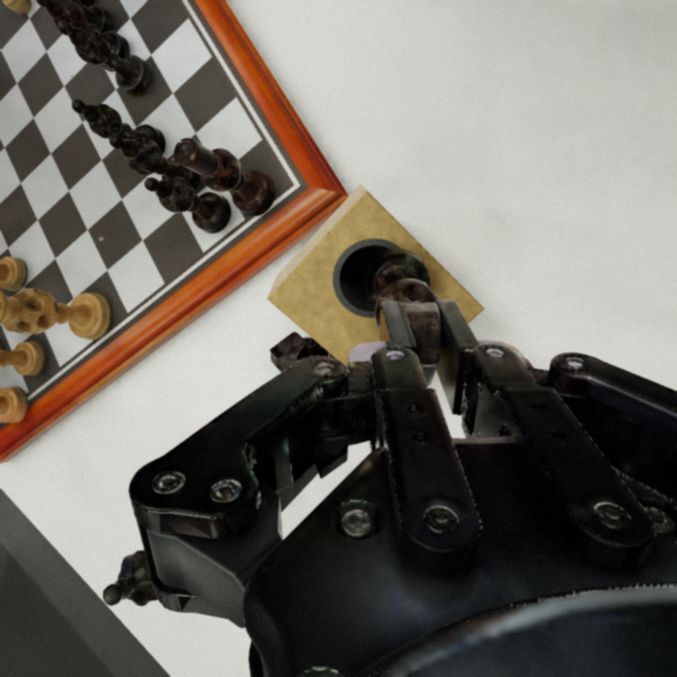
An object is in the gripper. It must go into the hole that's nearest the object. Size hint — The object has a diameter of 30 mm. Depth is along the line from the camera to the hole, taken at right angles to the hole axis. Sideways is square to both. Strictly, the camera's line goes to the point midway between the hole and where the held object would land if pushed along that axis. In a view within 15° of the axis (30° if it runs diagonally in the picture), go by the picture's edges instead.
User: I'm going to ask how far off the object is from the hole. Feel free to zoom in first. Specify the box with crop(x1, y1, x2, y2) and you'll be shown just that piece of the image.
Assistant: crop(280, 190, 490, 400)
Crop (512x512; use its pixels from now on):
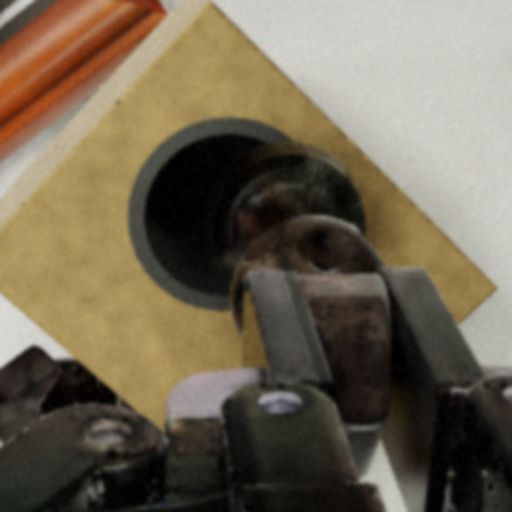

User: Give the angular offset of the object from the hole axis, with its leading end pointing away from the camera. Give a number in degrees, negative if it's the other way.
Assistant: 0

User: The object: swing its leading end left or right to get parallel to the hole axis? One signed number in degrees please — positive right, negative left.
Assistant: 0

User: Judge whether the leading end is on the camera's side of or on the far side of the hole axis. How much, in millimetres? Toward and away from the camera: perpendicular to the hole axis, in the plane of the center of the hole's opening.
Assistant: 4.4 mm to the far side

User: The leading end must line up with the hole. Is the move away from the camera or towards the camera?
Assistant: Towards
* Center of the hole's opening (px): [226, 216]
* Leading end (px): [282, 219]
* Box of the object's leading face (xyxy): [203, 140, 360, 294]
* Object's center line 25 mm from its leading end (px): [301, 254]
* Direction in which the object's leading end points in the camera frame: [-0.02, -0.35, 0.94]
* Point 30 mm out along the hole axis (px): [240, 259]
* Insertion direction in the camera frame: [-0.01, -0.35, 0.94]
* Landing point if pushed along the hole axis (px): [282, 218]
